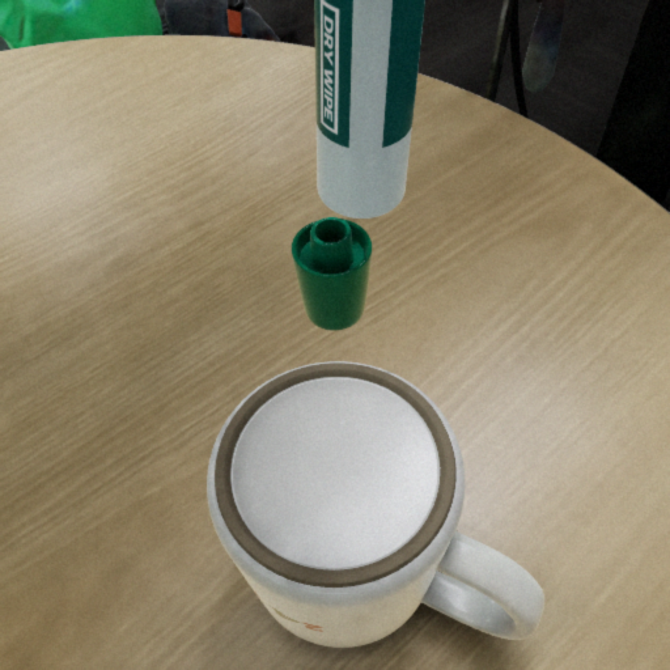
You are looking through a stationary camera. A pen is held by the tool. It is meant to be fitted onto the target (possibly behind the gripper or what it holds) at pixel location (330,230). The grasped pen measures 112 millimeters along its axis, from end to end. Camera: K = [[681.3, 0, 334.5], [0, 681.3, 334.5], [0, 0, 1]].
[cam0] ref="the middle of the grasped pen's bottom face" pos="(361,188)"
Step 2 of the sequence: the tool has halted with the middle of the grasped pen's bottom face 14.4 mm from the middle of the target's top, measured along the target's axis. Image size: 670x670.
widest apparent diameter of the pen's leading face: 88 px
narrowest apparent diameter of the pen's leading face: 62 px
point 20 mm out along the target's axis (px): (326,161)
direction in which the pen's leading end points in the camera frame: [0.00, 0.56, 0.83]
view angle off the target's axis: 44°
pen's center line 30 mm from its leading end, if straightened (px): (360,55)

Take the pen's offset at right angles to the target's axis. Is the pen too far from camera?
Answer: No

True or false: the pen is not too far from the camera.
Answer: True

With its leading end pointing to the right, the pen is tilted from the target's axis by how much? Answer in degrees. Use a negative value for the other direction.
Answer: -2

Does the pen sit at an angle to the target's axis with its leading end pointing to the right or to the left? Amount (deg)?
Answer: left, 2°

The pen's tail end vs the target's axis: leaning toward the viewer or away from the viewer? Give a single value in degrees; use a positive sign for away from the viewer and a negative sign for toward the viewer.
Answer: -2
